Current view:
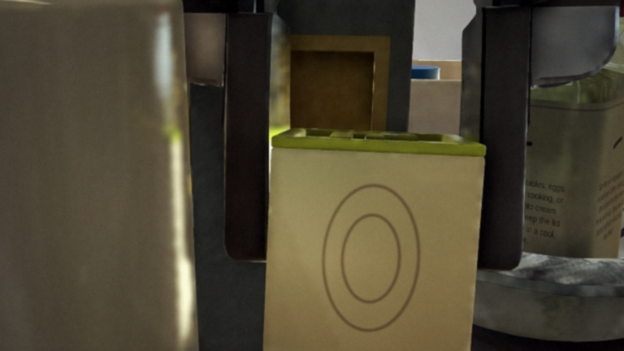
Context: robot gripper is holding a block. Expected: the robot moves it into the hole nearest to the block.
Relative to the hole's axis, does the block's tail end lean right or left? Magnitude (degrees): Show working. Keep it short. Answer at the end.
Leading end at [368, 218]
20 mm back along its center line: [368, 241]
If it were straight, that would be at [368, 260]
The difference has a component of 0.9 px left
At about 6.76 px/mm, that's 0.9 / 6.76 = 0.1 mm
Its tail end leans asin(0.1 / 20) = 0° that way
Final answer: 0°
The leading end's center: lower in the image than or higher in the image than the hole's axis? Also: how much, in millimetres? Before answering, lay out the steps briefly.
Leading end at [368, 218], hole at [304, 123]
Gap along the axis ≈ 31.3 mm
Pushed straight in, it lands at [368, 174]
Its miss has a component of 49.1 px down in the image
Scale that way ≈ 4.42 px/mm
Offset = 49.1 / 4.42 = 11.1 mm
Final answer: Lower, 11.1 mm
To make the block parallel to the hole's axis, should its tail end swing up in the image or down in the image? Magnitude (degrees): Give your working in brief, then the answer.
Leading end at [368, 218]
20 mm back along its center line: [368, 241]
If it were straight, that would be at [368, 260]
The difference has a component of 18.2 px up in the image
At about 6.32 px/mm, that's 18.2 / 6.32 = 2.9 mm
Its tail end leans asin(2.9 / 20) = 8° that way, so its leading end points down in the image
Final answer: Down, 8°
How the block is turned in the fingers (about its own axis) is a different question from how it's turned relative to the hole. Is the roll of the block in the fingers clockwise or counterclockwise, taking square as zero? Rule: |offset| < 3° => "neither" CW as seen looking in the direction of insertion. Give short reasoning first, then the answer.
Across its leading end, its midline runs from [288, 213] to [450, 223]
Square in the fingers, that would run from [288, 216] to [450, 220]
So it's rolled about 2° clockwise
Final answer: neither
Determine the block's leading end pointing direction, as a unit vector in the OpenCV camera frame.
[0.09, -0.11, 0.99]
